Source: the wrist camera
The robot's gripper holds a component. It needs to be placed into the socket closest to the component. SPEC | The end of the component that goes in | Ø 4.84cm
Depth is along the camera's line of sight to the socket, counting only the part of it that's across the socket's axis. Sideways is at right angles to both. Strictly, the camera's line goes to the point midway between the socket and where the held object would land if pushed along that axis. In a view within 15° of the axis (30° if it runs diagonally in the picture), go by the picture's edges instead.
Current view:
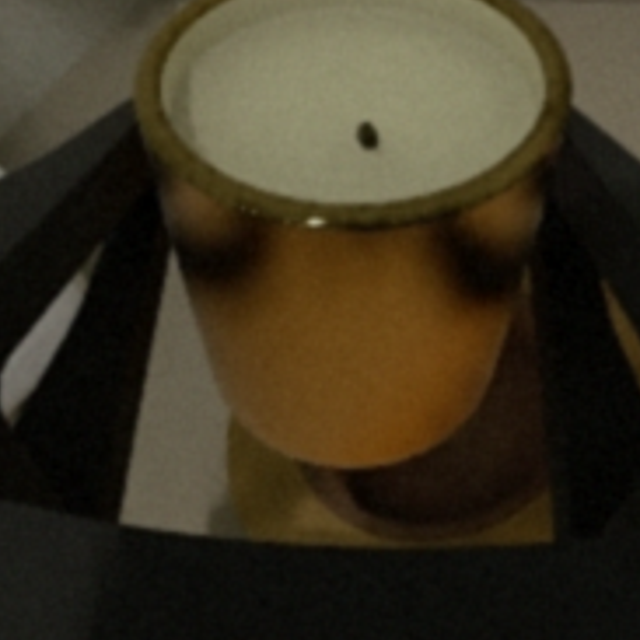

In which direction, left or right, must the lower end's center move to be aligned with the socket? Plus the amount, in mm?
right, 7.2 mm

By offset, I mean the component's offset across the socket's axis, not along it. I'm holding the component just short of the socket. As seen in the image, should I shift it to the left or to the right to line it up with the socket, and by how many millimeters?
To the right, 7.2 mm

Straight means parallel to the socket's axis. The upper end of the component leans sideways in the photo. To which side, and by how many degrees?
Right, 19°

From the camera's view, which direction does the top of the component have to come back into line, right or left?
Left

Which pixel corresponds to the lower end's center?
(352, 351)

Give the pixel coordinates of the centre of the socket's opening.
(436, 401)

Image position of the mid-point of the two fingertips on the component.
(353, 120)

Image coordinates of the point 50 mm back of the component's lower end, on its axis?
(352, 138)

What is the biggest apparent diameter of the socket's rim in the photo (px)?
271 px

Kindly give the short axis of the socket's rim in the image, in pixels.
219 px

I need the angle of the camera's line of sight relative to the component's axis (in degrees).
33°

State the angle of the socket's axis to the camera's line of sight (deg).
31°

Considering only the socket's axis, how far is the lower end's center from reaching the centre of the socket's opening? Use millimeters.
24.5 mm

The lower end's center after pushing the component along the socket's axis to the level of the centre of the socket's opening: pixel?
(396, 410)

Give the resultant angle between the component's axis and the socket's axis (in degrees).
20°
